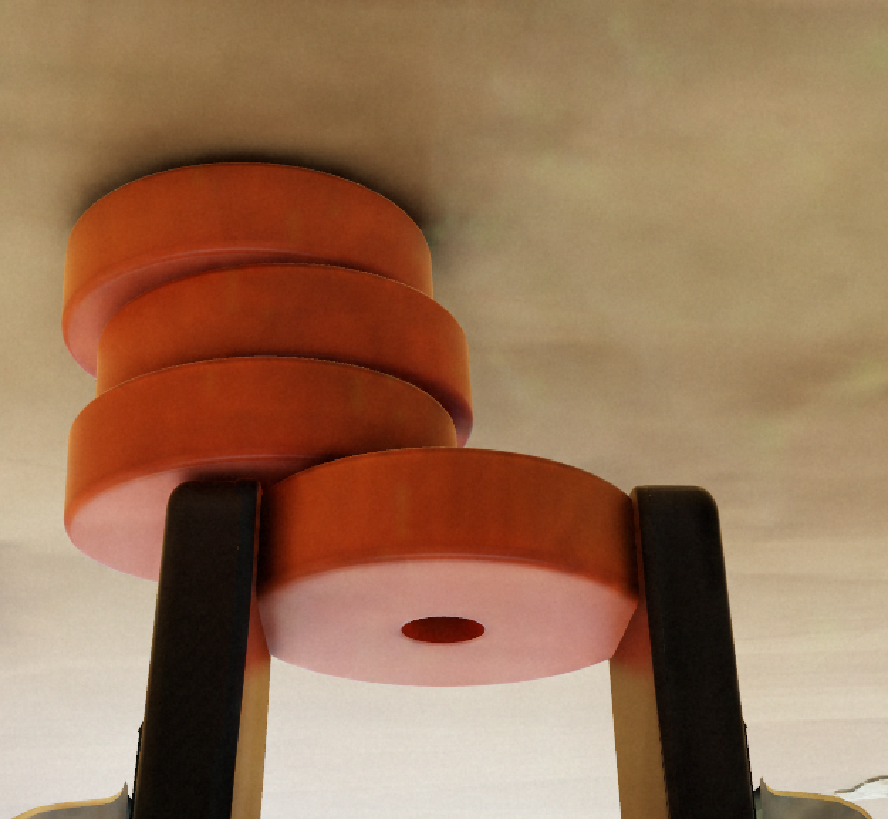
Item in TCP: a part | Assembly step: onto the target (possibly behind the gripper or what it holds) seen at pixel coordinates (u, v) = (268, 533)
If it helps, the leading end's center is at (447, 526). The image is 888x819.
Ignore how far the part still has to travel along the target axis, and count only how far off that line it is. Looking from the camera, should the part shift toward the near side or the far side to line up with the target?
Far side

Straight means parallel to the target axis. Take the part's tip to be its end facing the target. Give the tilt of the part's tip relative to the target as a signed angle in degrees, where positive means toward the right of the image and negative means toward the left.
+4°

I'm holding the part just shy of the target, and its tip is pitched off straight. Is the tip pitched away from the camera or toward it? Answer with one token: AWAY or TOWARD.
AWAY

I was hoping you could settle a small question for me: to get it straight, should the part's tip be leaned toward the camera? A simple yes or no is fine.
Yes

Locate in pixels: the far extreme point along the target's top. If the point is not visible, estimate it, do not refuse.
(280, 593)

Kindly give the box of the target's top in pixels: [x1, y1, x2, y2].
[62, 458, 463, 593]

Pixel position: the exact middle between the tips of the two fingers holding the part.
(445, 513)

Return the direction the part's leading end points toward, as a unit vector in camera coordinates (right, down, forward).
[-0.02, -0.89, 0.46]

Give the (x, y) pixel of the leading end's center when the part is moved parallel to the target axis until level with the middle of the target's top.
(445, 508)

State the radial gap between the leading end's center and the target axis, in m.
0.0173 m
